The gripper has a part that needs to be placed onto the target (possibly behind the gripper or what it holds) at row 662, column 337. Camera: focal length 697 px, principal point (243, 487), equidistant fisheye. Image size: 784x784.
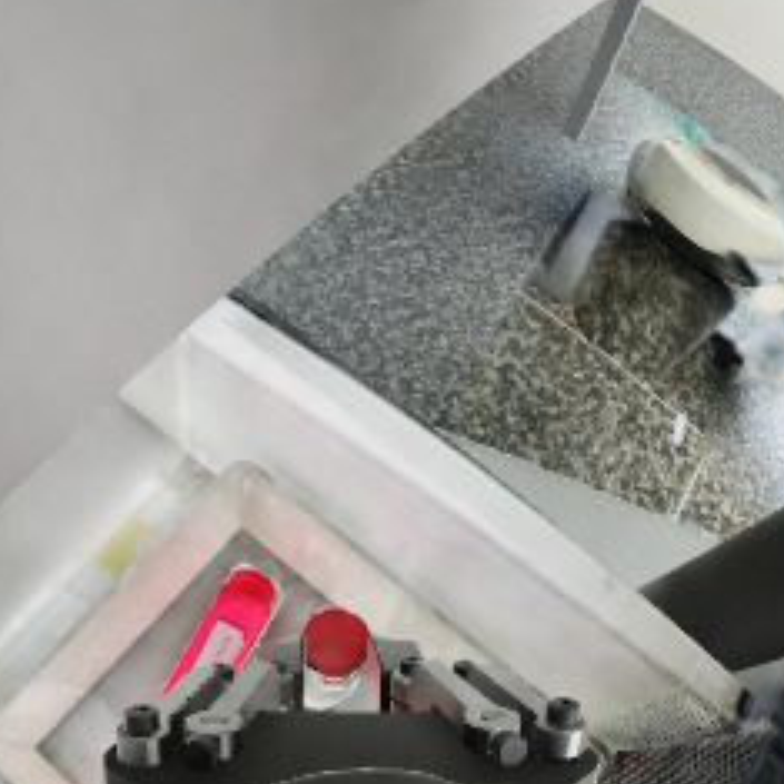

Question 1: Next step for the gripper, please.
Swing the part's tail end 6° right and 3° toward the top of the picture, pivoting on its leading end. Shift the part 1.5 mm right and 5.2 mm toward the bottom of the picture. Then push it straight on.

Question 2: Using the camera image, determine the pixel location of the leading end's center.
(334, 646)

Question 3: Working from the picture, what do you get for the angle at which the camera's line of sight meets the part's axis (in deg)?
6°

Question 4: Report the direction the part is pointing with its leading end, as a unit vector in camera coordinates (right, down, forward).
[0.09, 0.33, 0.94]

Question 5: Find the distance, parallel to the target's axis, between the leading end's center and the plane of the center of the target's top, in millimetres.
Unclear from nearly end-on: roughly 0 to 9 mm. A look from the side would help.

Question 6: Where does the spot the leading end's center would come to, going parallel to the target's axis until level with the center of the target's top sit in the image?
(332, 647)
